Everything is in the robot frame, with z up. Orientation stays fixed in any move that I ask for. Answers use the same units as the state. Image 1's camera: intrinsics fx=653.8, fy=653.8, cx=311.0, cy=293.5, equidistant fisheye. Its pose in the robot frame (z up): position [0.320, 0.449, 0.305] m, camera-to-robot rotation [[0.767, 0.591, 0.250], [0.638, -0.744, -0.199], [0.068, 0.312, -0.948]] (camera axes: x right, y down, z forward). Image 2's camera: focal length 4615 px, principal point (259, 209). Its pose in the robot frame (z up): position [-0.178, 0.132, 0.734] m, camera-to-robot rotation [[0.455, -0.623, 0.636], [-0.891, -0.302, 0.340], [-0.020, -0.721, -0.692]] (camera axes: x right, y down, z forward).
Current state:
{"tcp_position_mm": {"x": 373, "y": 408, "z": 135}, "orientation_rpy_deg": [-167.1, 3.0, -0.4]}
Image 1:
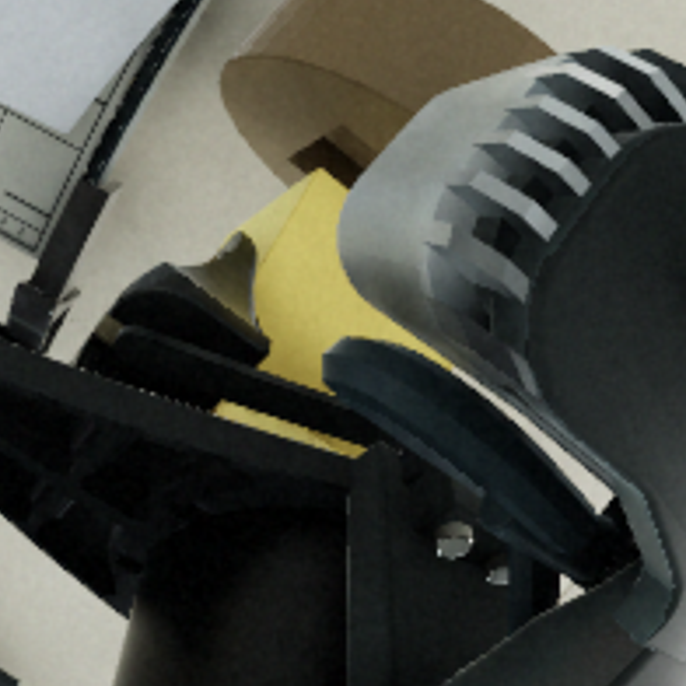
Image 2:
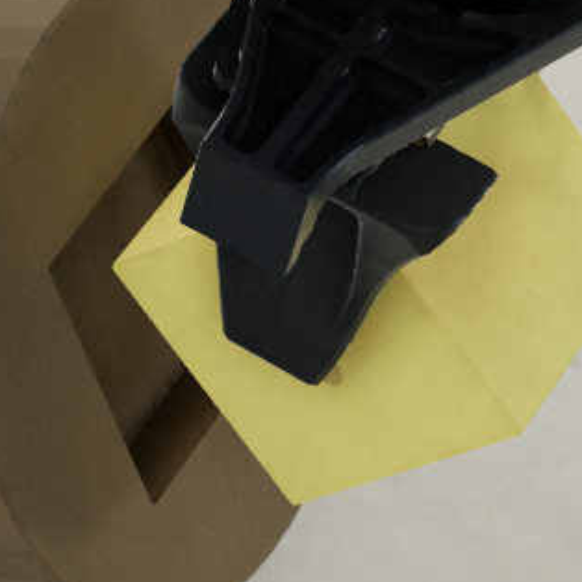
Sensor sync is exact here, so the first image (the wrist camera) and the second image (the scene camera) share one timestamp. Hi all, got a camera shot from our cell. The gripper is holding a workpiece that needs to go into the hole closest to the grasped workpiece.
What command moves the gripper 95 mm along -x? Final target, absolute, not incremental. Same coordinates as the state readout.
{"x": 278, "y": 408, "z": 135}
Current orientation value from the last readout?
[-167.1, 3.0, -0.4]
